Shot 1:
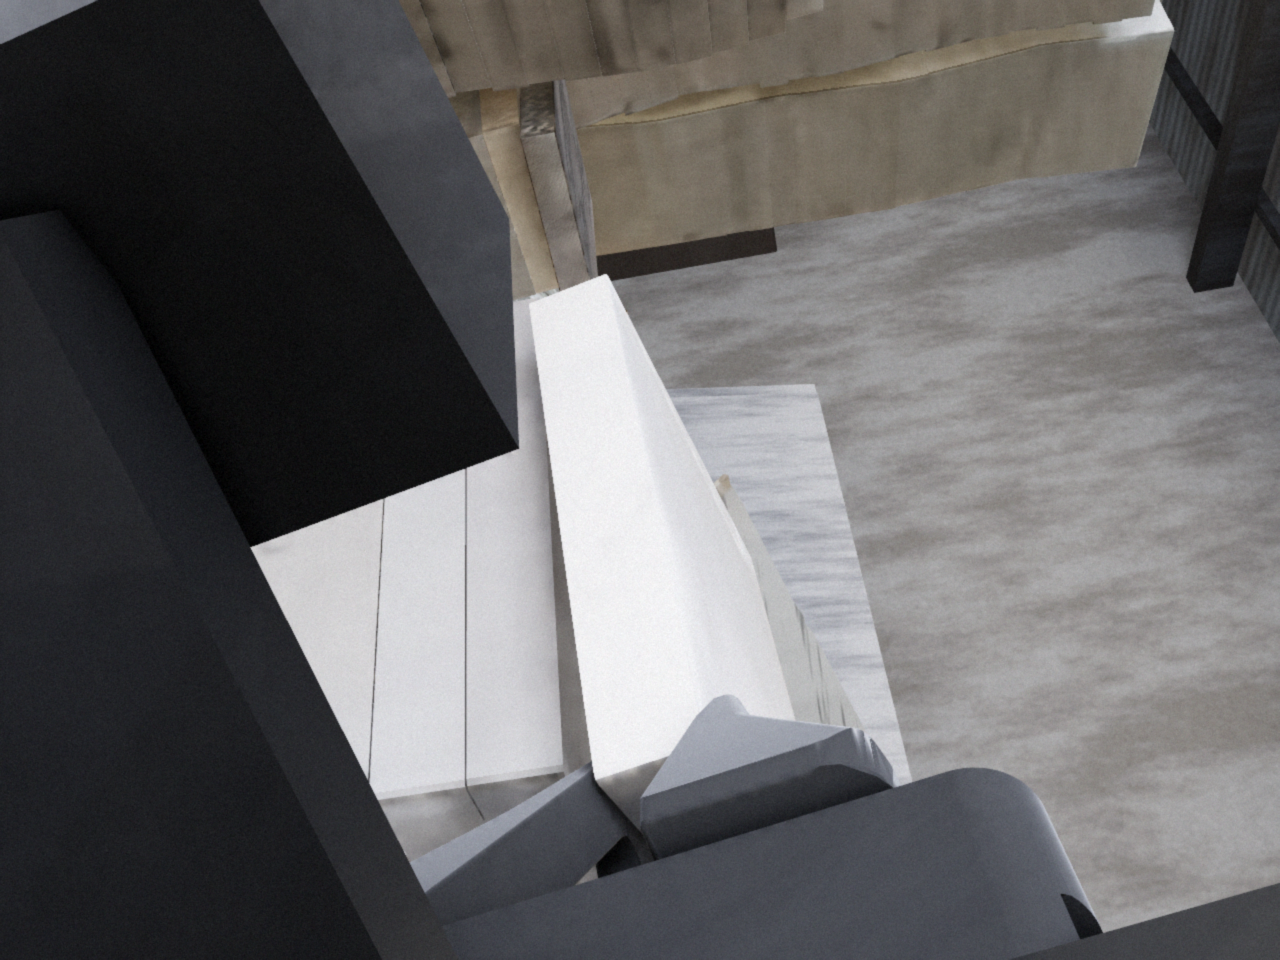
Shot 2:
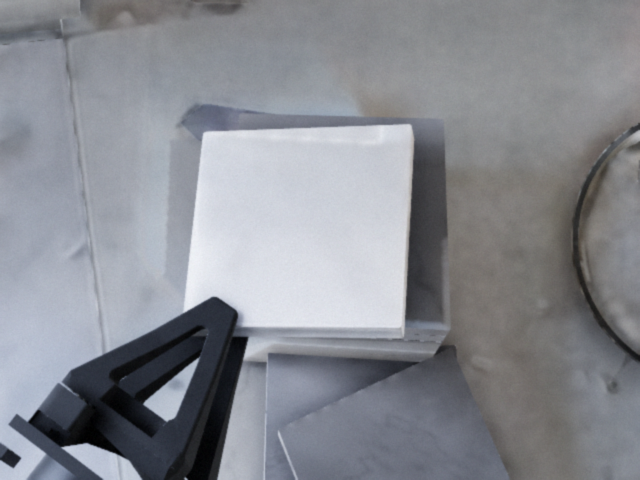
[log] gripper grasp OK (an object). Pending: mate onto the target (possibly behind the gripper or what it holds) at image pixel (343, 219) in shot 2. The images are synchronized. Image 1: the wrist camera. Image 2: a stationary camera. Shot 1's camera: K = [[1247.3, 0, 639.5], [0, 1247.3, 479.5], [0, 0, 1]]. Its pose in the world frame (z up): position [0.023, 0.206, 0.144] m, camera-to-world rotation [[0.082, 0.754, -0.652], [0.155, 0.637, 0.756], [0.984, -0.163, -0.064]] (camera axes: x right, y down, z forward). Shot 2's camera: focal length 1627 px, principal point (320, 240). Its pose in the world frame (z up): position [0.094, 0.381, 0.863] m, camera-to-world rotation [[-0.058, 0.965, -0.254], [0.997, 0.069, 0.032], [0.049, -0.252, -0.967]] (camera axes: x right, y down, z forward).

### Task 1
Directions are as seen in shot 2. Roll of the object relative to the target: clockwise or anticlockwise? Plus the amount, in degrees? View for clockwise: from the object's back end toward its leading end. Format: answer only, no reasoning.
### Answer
clockwise, 1.5°
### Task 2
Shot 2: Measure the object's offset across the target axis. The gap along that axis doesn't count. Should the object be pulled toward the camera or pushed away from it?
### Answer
pushed
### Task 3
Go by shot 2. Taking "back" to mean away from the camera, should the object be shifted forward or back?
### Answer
back
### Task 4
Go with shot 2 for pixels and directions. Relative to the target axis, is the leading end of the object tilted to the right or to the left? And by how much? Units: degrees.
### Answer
right, 11.1°
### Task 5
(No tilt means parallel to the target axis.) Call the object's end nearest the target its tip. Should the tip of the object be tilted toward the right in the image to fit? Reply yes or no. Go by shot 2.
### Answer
no
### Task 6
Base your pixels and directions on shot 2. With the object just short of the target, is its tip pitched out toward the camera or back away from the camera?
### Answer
Out toward the camera
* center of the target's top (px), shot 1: (603, 656)
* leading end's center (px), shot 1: (658, 648)
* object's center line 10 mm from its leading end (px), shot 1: (710, 630)
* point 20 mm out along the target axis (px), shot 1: (701, 640)
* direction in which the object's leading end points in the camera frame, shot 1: [-0.93, 0.33, 0.16]
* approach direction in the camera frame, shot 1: [-0.98, 0.16, 0.06]
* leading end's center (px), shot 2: (302, 235)
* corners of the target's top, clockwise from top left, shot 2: (238, 111), (450, 118), (450, 330), (231, 324)
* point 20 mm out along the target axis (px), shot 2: (345, 208)
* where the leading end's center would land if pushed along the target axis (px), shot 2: (301, 242)
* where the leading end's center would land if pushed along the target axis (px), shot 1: (588, 659)
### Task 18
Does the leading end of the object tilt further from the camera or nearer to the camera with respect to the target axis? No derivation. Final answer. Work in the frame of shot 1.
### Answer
further
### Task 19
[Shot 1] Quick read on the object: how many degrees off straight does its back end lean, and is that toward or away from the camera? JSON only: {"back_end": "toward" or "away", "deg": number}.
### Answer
{"back_end": "toward", "deg": 6.7}
